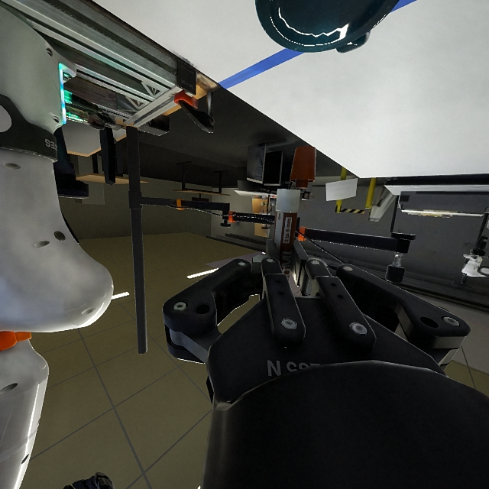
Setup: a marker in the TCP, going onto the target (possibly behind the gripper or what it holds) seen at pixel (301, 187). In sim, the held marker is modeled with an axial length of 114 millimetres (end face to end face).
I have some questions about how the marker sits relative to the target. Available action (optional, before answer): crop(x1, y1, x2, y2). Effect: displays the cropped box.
crop(220, 150, 320, 250)
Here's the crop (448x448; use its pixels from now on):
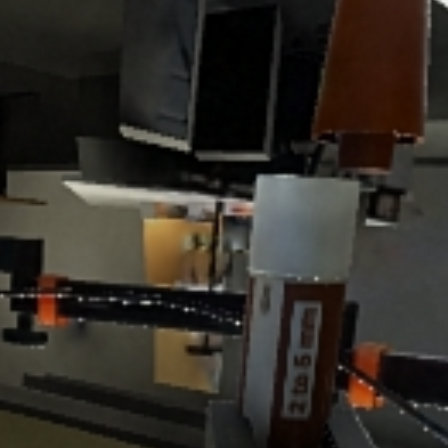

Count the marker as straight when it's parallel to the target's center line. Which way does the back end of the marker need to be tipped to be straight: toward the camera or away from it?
The back end needs to be tipped toward the camera.

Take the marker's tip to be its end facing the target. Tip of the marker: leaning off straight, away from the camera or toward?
Toward

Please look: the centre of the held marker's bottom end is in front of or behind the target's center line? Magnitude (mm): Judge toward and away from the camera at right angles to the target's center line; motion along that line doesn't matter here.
Unclear from this view: probably between 12 mm in front and 11 mm behind. A closer look or another angle would help.
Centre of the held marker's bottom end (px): [308, 177]
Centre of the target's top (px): [363, 170]
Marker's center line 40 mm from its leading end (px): [284, 399]
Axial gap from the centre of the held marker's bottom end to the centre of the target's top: 1 mm
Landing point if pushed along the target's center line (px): [309, 168]
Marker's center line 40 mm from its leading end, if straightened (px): [285, 402]
